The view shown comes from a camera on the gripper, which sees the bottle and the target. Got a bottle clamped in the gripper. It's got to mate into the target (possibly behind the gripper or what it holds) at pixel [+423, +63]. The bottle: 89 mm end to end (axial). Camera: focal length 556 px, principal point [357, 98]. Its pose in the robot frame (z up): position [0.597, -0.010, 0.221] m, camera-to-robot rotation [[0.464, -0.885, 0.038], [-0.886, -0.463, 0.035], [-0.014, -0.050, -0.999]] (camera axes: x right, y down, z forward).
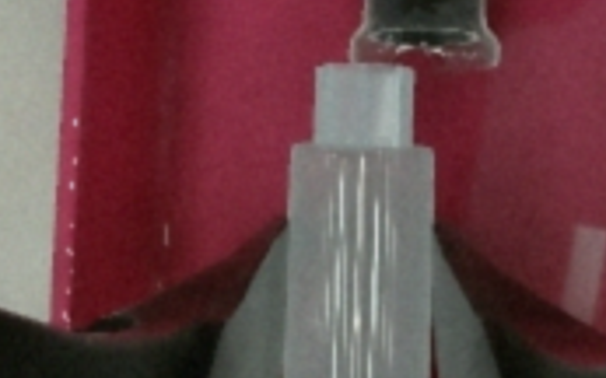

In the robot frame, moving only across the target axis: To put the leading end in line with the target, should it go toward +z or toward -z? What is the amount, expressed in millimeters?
Hard to tell from this view: probably between 10 mm -z and 14 mm +z. I'd look again from closer, or from another side.
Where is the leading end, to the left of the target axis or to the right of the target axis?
Left
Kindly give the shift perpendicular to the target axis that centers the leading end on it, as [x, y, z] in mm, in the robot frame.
[6.5, -13.4, -2.2]
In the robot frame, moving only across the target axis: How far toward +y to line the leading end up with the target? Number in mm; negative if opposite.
-13
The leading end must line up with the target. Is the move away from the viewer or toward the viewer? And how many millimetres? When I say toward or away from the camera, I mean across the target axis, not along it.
Unclear from this view: somewhere between 11 mm toward and 17 mm away. I'd look again from closer, or from another side.
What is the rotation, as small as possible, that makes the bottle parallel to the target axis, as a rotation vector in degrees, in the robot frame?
[0, 0, 0]
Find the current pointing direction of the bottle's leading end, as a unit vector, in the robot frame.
[0.90, 0.44, 0.00]
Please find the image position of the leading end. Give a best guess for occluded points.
[365, 68]
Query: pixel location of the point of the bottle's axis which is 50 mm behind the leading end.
[358, 268]
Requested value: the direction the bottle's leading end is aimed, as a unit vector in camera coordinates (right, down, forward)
[0.03, -1.00, 0.05]
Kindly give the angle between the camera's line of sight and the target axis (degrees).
83 deg
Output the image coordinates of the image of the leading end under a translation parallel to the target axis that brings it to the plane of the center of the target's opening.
[365, 60]
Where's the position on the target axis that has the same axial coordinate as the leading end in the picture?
[423, 71]
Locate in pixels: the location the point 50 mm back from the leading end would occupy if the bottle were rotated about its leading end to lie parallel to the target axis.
[359, 268]
